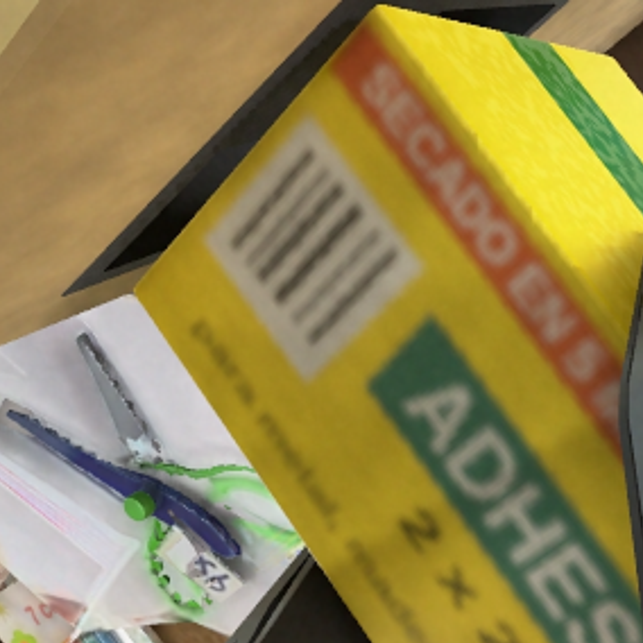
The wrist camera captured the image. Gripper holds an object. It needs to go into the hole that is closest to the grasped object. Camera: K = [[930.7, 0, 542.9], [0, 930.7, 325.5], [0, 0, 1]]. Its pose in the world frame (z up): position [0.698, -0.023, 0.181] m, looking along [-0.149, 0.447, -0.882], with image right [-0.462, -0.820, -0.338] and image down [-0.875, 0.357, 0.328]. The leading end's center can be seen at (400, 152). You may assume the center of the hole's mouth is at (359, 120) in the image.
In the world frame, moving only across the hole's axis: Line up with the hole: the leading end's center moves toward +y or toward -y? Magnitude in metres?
+y, 0.0036 m
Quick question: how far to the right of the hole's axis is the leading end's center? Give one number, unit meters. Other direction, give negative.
0.0016
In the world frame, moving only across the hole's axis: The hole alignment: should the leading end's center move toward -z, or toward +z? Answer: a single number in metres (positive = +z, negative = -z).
-0.0032
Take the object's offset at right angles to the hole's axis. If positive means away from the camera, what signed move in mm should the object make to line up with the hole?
+4.5 mm
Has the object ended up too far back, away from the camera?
No
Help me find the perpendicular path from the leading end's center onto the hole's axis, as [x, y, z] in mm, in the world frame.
[-0.6, 3.6, -3.2]
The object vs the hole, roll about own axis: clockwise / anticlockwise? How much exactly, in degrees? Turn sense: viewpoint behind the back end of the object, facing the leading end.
clockwise, 2°
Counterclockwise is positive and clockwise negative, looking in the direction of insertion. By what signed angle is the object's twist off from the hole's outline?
-2°
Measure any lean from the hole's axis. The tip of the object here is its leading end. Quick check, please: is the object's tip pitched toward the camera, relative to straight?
No
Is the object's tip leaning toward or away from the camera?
It's leaning away from the camera.
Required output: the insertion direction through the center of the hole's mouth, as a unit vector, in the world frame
[0.99, 0.17, 0.00]
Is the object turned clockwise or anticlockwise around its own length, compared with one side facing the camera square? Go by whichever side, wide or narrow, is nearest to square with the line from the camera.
anticlockwise
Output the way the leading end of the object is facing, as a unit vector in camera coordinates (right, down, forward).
[-0.60, -0.79, 0.13]
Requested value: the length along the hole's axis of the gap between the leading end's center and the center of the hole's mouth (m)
0.0068 m
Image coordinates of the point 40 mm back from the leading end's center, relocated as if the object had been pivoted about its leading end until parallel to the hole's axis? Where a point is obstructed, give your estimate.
(597, 418)
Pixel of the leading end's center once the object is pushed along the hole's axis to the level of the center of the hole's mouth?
(365, 105)
